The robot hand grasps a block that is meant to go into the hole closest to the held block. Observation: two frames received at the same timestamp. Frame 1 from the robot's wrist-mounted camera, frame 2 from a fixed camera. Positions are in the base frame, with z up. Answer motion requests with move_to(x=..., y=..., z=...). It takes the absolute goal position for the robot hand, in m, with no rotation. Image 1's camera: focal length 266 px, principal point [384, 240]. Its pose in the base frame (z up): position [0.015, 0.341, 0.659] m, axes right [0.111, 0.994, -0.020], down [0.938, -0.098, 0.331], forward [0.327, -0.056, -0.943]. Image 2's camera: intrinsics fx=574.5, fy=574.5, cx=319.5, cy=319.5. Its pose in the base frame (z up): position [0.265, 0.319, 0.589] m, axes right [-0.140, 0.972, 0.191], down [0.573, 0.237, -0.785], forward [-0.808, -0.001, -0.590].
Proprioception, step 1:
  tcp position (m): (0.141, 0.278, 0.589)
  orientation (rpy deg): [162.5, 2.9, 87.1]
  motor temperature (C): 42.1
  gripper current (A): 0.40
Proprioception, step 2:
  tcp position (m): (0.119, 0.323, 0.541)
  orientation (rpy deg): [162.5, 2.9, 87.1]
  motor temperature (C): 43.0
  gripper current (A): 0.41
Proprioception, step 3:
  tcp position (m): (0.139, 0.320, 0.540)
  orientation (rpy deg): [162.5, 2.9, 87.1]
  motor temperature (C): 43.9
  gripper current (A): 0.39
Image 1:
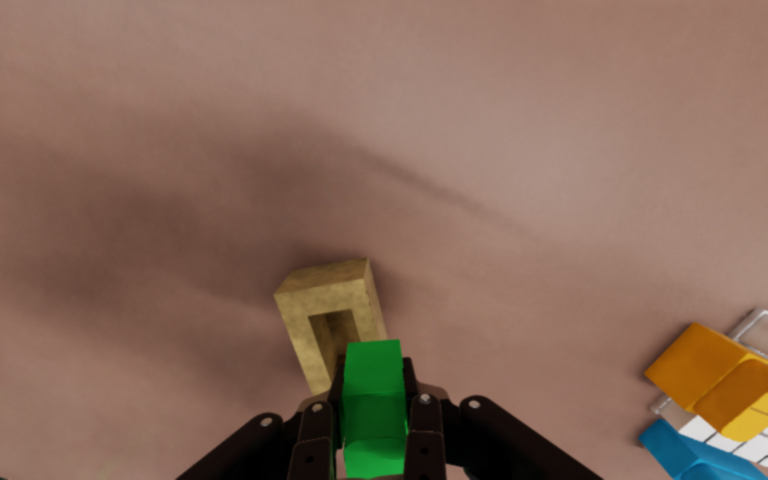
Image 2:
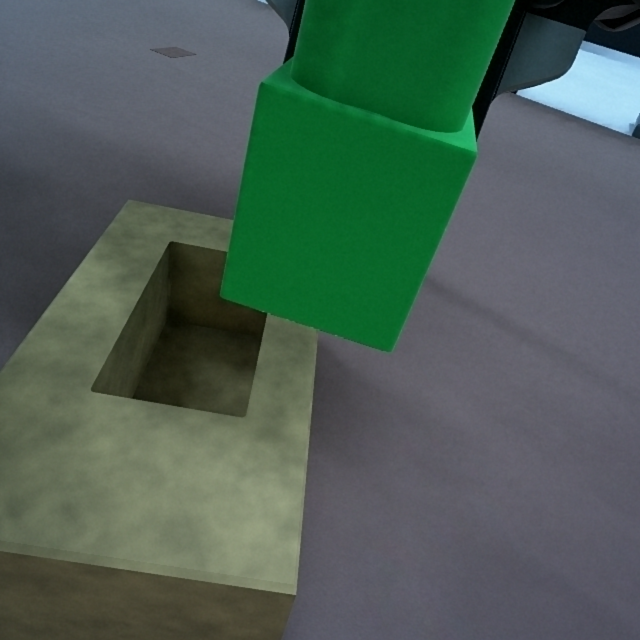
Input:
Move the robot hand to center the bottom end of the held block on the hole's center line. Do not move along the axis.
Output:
move_to(x=0.136, y=0.291, z=0.540)

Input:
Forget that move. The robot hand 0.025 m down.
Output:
move_to(x=0.139, y=0.320, z=0.515)
